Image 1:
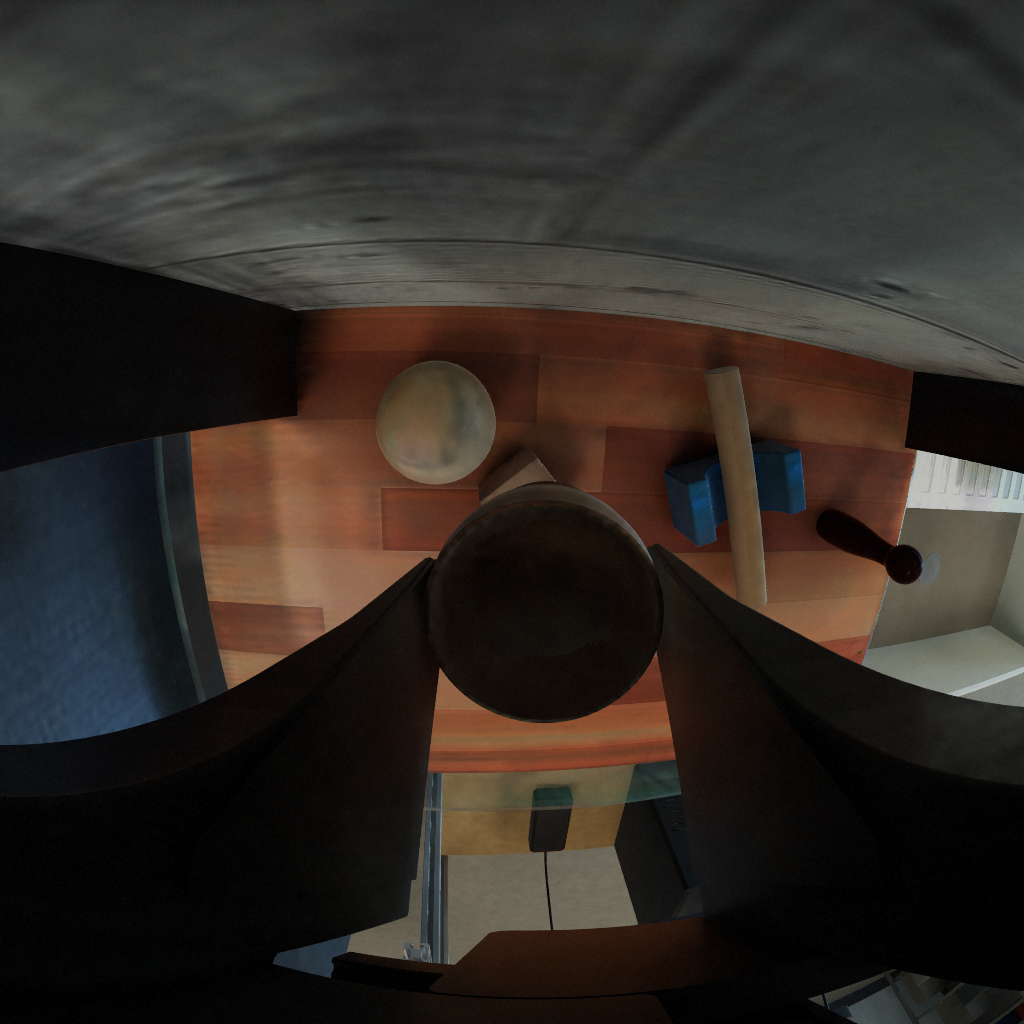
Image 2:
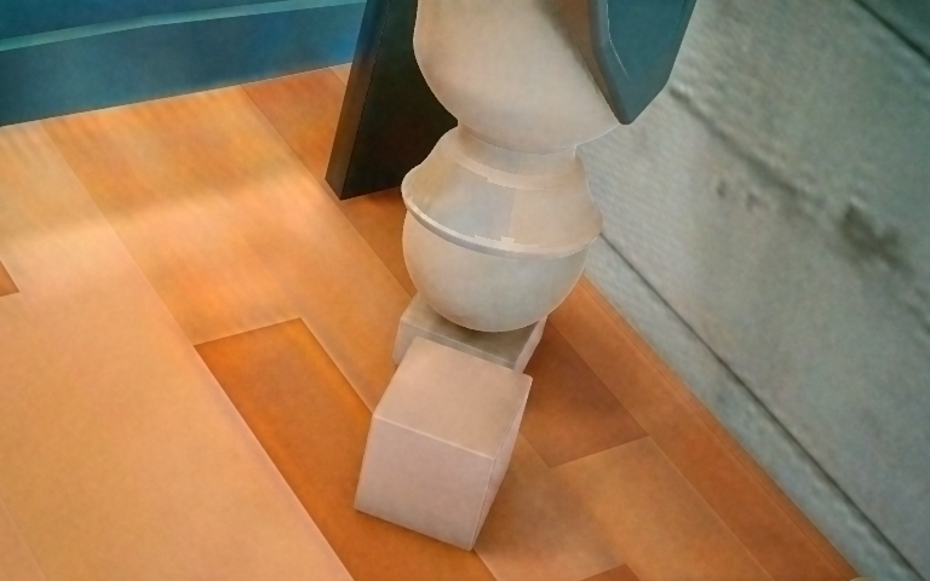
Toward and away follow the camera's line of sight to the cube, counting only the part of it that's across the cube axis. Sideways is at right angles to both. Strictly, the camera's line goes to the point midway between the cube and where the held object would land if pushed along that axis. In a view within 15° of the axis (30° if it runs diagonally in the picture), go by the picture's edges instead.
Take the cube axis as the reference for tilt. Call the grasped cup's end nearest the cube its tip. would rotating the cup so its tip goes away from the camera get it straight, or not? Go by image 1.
no
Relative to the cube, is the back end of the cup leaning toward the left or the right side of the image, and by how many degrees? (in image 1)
Toward the left side, 6 degrees
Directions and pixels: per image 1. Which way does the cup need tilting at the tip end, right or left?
Left
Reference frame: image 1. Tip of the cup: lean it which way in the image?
Left
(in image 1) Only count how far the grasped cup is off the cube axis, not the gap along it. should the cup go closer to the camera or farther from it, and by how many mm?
farther from the camera, 1.9 mm
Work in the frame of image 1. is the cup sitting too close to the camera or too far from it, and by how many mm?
too close to the camera, 1.9 mm
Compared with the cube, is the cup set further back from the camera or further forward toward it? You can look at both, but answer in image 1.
Further forward
